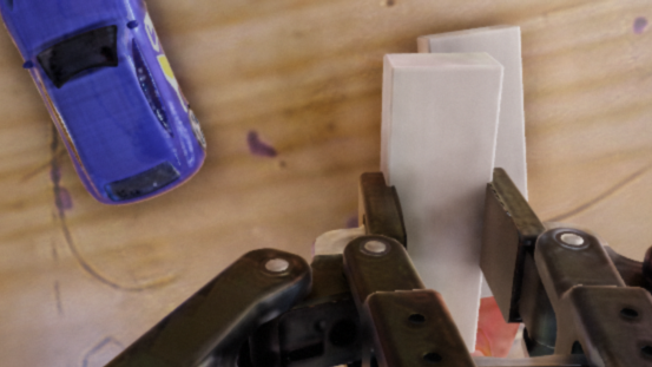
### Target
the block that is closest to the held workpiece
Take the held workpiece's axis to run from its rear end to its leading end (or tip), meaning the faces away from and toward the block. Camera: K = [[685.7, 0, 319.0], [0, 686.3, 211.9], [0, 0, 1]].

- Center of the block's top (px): (483, 172)
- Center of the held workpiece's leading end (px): (426, 200)
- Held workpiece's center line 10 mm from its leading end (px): (433, 216)
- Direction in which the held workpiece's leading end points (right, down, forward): [-0.03, -0.41, 0.91]
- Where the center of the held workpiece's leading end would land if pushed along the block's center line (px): (416, 187)
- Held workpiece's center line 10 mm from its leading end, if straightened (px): (435, 211)
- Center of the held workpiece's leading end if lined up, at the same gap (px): (497, 183)

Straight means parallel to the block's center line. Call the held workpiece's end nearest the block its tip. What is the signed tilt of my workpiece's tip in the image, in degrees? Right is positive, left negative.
2°

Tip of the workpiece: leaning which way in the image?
Right

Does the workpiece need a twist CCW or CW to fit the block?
It needs a 7° twist CCW.

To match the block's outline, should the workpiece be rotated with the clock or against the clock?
against

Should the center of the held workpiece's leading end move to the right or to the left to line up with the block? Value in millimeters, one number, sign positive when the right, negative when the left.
18

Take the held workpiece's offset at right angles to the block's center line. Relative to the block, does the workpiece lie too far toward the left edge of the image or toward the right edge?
It lies too far toward the left edge.

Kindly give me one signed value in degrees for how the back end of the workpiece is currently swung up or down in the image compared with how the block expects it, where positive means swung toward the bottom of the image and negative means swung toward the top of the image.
+8°

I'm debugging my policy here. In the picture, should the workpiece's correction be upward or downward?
Upward

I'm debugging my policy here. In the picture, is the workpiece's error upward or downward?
Downward
